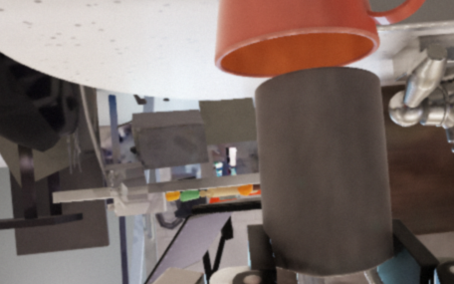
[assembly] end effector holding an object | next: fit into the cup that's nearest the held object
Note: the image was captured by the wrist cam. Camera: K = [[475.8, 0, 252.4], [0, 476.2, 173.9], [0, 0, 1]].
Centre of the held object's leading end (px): (316,87)
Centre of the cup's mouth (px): (296,58)
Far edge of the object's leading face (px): (316,103)
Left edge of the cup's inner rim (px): (221,67)
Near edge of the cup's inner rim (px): (292,35)
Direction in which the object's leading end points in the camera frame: [-0.06, -0.99, 0.13]
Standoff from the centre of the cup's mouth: 12.0 mm
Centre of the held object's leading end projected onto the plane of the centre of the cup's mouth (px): (312,53)
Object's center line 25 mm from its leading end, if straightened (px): (323,159)
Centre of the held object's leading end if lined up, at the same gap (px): (299,91)

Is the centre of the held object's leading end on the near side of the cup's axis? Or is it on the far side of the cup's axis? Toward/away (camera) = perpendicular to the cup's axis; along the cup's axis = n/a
Near side

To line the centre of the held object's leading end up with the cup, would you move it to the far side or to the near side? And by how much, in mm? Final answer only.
Far side, 3.3 mm

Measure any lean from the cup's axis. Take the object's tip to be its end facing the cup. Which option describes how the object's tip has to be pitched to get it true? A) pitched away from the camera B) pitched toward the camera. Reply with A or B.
B

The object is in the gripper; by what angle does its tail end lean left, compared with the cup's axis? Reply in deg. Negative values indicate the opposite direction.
1

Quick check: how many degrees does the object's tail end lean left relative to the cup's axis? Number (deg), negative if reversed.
1
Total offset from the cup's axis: 6.8 mm
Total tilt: 6°
